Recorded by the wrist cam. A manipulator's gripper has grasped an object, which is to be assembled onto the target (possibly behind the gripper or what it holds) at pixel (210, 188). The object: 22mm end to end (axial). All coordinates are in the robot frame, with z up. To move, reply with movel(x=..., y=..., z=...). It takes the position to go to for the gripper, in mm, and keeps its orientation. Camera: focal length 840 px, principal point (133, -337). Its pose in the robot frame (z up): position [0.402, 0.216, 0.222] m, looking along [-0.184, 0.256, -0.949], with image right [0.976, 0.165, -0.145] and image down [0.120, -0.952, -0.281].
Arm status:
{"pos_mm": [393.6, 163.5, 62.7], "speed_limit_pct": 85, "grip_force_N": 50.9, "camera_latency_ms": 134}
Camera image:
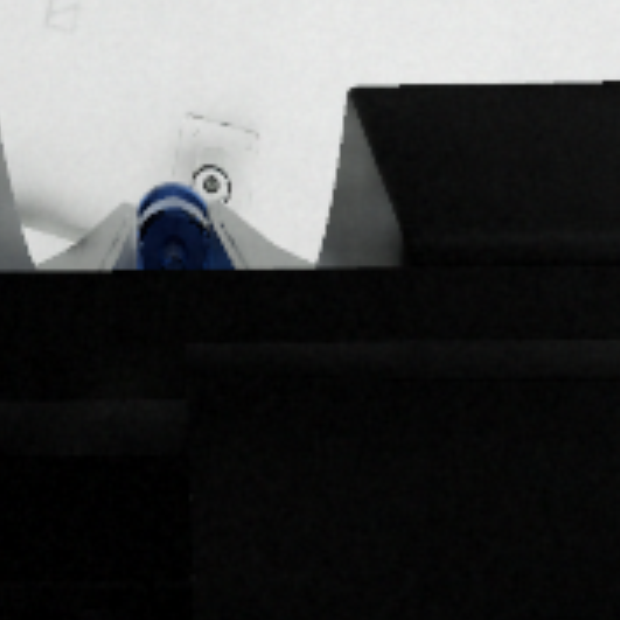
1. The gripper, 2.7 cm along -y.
movel(x=393.6, y=136.5, z=62.7)
